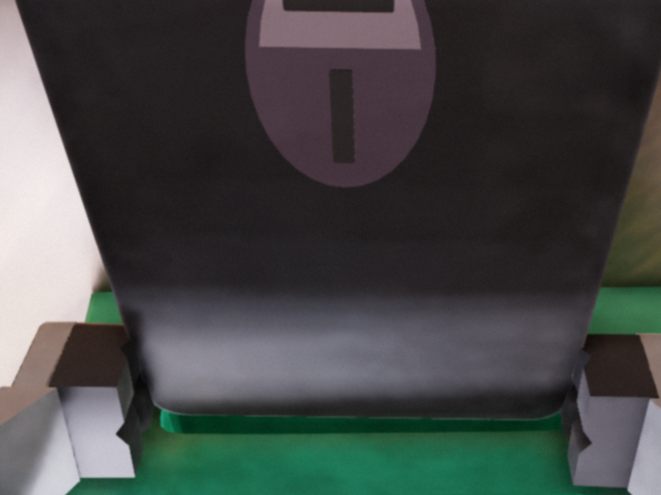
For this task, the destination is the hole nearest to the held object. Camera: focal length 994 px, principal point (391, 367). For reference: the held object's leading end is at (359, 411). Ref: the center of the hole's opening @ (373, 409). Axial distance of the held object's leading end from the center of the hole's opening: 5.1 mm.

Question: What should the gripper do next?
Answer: Tilt the held object's tail end 3° further from the camera, pivoting on its leading end. Shift the held object 2.4 mm to the right and 4.1 mm further from the camera. Then slide it straight in.
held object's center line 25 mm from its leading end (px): (356, 316)
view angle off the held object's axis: 33°
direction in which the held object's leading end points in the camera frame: [-0.01, 0.58, 0.82]
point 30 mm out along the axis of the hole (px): (370, 287)
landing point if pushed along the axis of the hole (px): (360, 429)
